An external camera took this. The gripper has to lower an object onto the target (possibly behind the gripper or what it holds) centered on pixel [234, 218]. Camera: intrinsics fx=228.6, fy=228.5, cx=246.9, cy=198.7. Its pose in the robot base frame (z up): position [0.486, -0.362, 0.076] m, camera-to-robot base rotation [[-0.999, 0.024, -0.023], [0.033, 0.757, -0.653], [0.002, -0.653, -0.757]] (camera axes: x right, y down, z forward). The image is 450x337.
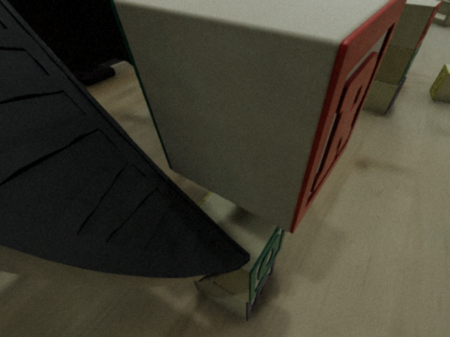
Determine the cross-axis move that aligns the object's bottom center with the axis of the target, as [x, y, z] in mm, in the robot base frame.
[7.6, -5.7, 0.0]

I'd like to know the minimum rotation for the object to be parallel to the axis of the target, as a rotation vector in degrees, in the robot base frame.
[2, 0, 0]

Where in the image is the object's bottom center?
(262, 158)

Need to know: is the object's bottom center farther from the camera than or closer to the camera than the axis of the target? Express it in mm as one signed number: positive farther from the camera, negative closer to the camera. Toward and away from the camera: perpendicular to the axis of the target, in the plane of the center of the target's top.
-5.5

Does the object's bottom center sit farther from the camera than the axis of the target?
No

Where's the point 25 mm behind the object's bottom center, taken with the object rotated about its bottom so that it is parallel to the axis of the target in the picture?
(270, 26)

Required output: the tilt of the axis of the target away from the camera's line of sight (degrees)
36°

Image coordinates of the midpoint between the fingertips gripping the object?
(282, 201)

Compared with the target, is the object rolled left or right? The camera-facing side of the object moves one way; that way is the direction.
Left

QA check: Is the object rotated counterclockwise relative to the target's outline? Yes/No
No

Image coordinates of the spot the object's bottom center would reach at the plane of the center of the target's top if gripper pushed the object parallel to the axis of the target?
(257, 231)

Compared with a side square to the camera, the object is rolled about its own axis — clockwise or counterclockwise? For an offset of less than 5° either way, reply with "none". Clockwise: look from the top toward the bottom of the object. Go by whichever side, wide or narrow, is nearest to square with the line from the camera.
Clockwise

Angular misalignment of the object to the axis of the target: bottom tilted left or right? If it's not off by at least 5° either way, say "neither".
neither

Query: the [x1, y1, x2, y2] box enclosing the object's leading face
[170, 111, 346, 235]

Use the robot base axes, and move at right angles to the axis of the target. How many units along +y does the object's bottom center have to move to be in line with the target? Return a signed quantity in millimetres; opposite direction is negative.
-5.7

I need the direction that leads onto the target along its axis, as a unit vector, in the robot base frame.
[0.00, 0.00, -1.00]

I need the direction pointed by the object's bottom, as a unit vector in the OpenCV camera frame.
[0.00, 0.63, 0.77]

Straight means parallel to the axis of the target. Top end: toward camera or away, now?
toward

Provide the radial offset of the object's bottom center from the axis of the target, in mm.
9.5 mm
